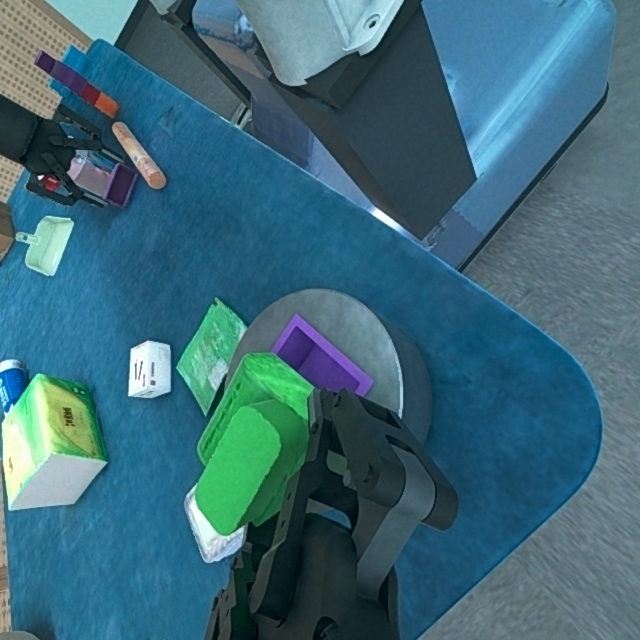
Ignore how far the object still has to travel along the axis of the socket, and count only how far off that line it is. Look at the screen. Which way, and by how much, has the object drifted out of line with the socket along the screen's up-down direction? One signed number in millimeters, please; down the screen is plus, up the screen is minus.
+20.5 mm
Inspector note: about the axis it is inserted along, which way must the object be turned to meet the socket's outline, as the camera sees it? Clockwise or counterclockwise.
clockwise
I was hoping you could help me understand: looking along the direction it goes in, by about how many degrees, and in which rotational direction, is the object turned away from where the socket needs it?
2.3° counterclockwise
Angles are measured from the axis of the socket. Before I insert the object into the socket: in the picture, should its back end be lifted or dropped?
Lifted
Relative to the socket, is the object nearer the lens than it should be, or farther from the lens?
Nearer
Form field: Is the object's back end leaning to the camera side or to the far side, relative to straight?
The back end leans 4.3° to the camera side.
